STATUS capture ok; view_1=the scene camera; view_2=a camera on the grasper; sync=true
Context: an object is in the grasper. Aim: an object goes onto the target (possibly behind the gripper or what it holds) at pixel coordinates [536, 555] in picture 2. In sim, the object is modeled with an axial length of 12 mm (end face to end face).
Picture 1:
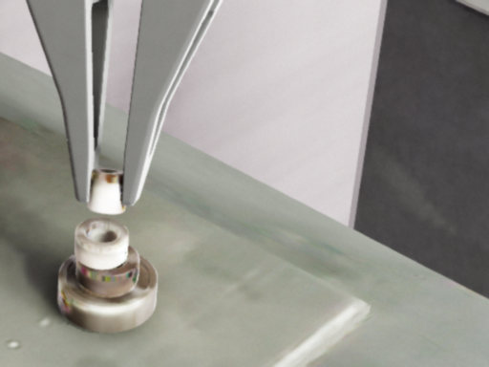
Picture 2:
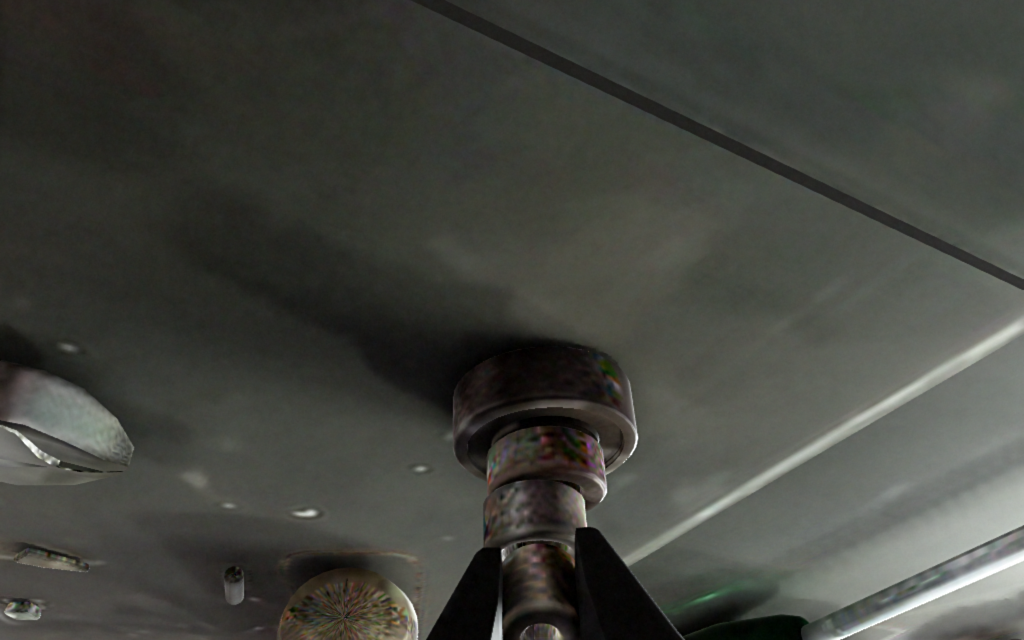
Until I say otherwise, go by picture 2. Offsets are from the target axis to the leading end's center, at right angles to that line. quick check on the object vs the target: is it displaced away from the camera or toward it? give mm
toward the camera, 4.7 mm
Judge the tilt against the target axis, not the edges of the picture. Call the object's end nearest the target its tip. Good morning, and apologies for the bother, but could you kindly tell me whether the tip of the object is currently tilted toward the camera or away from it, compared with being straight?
Away
